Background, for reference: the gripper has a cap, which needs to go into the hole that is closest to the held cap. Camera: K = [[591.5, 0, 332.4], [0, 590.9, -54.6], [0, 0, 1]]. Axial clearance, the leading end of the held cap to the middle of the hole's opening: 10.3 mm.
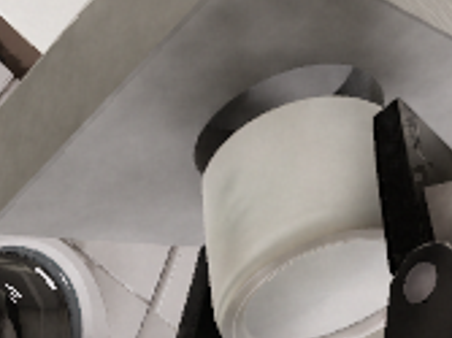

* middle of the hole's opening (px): (295, 131)
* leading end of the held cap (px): (308, 167)
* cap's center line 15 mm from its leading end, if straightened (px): (332, 235)

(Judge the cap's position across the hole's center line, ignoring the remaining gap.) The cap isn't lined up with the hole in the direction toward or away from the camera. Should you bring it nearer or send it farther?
Farther

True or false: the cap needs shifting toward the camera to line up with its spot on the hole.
False
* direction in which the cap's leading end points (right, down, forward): [-0.25, -0.56, 0.79]
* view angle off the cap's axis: 57 degrees

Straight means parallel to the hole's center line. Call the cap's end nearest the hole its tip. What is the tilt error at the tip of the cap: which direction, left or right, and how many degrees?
Right, 4°

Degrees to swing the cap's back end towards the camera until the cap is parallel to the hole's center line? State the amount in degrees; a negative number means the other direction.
-7

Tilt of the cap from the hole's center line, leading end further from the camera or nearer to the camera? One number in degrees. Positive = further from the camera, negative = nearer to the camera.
7
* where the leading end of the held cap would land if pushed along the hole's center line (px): (294, 126)
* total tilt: 8 degrees
